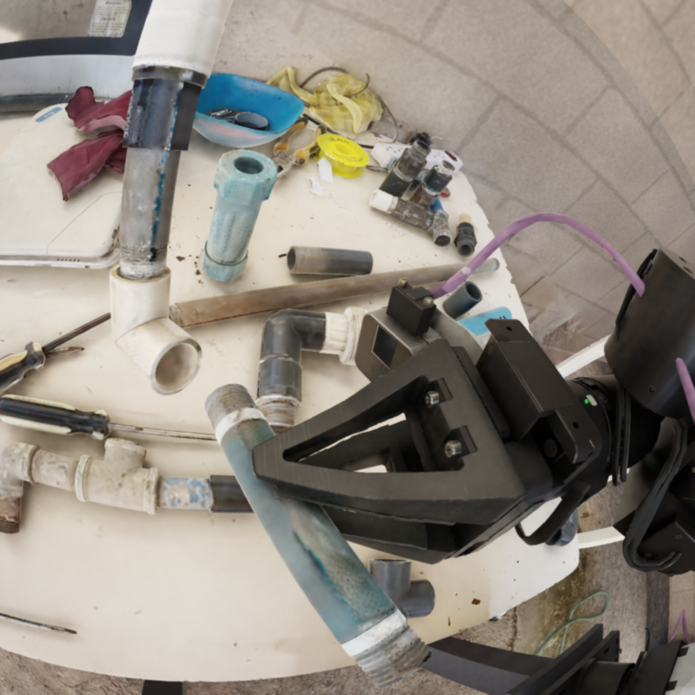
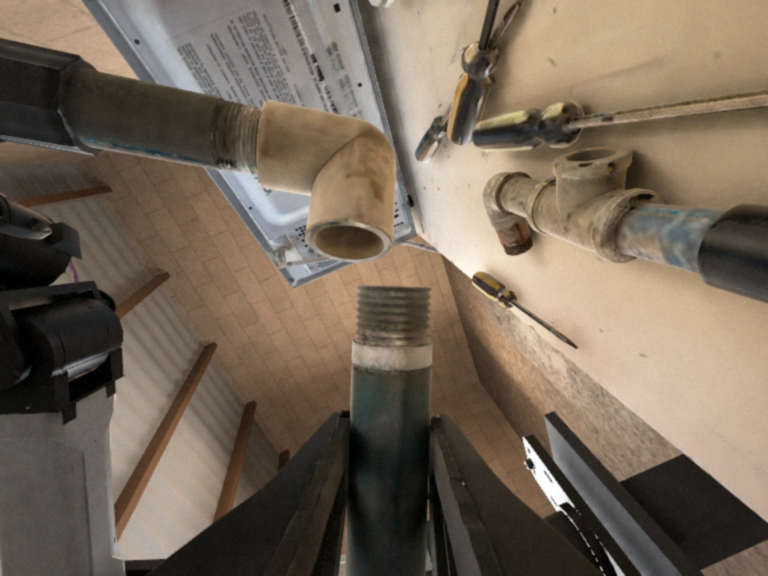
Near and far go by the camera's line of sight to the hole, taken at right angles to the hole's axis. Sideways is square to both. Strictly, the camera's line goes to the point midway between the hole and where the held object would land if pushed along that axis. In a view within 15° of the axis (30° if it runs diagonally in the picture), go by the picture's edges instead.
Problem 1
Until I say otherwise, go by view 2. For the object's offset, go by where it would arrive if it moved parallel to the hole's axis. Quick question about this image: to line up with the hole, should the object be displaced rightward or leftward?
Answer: It should be displaced leftward.

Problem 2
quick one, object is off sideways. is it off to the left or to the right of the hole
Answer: to the right

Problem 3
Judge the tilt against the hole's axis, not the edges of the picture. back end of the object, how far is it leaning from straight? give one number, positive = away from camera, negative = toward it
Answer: +21°

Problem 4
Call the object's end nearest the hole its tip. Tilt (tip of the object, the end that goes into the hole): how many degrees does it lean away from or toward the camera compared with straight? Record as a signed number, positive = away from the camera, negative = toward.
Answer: -21°

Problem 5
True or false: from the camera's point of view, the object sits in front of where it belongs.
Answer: True

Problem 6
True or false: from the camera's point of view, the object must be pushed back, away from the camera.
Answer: True

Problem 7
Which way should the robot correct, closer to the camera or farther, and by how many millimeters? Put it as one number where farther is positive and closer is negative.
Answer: +11.1 mm

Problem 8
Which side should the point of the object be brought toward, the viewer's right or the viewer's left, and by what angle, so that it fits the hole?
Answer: The viewer's right, 2°
